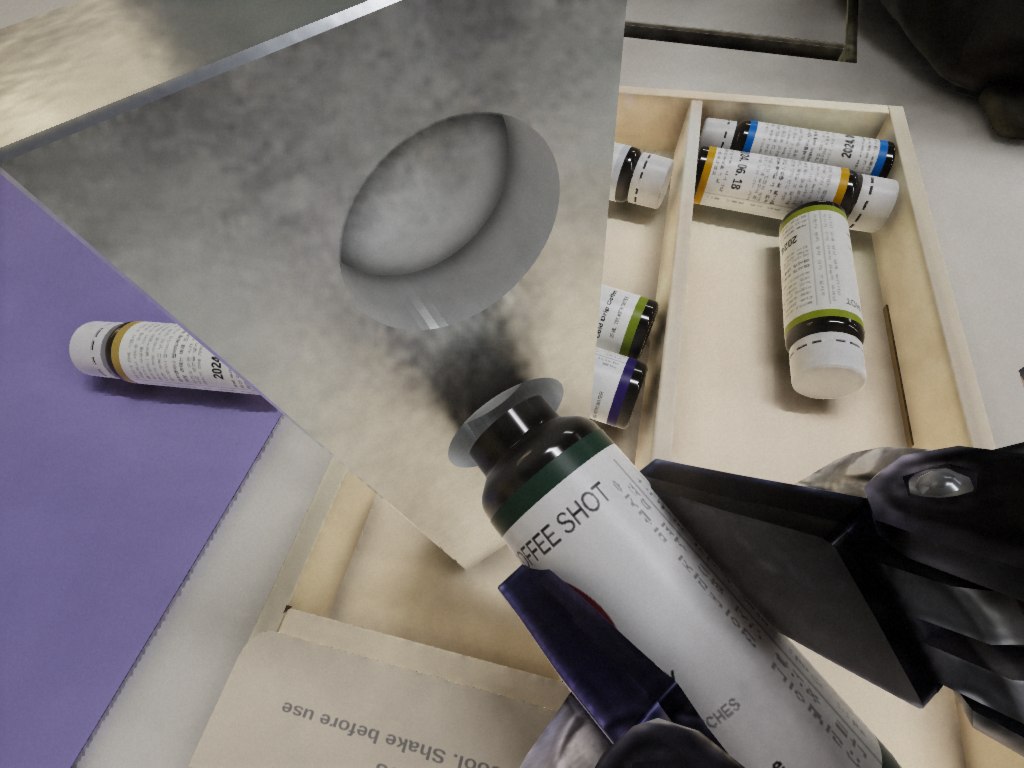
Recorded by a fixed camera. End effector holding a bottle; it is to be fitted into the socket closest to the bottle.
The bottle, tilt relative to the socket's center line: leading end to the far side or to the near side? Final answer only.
Near side
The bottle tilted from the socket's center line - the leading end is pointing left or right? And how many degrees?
Left, 4 deg
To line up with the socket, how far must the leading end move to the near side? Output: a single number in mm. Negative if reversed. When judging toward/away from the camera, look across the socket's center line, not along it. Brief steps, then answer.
Leading end at (507, 427), socket at (508, 425)
Gap along the axis ≈ 1.7 mm
Pushed straight in, it lands at (502, 419)
Its miss has a component of 7.9 px to the near side
Scale that way ≈ 2.33 px/mm
Offset = 7.9 / 2.33 = 3.4 mm
So: -3.4
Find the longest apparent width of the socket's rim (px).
136 px
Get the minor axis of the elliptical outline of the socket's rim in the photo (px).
55 px
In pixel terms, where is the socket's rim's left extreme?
(452, 463)
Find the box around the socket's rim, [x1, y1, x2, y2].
[448, 377, 563, 467]
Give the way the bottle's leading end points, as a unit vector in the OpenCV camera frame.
[-0.62, -0.73, 0.30]
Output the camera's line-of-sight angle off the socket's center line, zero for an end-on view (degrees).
66 deg
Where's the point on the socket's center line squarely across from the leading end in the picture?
(513, 432)
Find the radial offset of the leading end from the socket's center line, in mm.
3.4 mm
